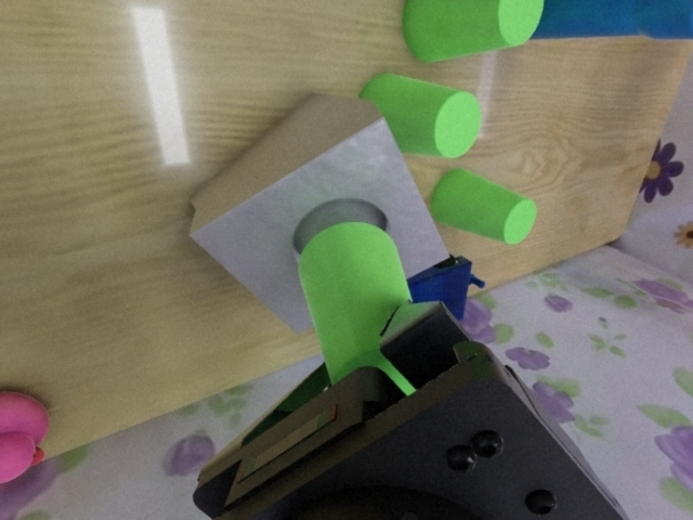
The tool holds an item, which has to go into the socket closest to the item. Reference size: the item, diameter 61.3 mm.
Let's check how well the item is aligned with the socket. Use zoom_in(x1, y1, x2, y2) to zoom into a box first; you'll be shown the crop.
zoom_in(200, 110, 540, 450)
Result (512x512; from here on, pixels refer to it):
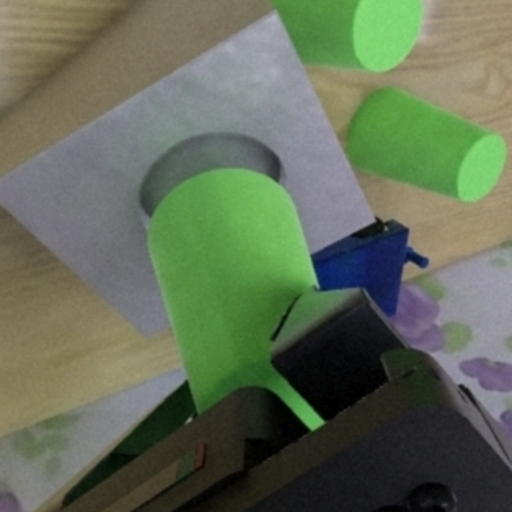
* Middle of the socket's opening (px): (214, 199)
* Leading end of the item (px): (224, 235)
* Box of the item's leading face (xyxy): [147, 168, 297, 293]
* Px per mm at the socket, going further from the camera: 1.9
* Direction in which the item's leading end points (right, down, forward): [-0.17, -0.56, 0.81]
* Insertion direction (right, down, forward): [-0.17, -0.62, 0.77]
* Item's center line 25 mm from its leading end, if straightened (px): (235, 278)
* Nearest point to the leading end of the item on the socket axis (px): (223, 230)
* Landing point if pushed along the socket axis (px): (215, 204)
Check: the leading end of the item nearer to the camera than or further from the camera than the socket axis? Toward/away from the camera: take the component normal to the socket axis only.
Further
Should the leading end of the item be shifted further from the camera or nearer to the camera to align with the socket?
Nearer
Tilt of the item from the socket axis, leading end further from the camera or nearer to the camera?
Further
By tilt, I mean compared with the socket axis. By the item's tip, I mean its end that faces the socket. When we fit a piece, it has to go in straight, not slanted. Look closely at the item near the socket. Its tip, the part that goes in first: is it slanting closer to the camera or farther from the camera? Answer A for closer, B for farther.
B
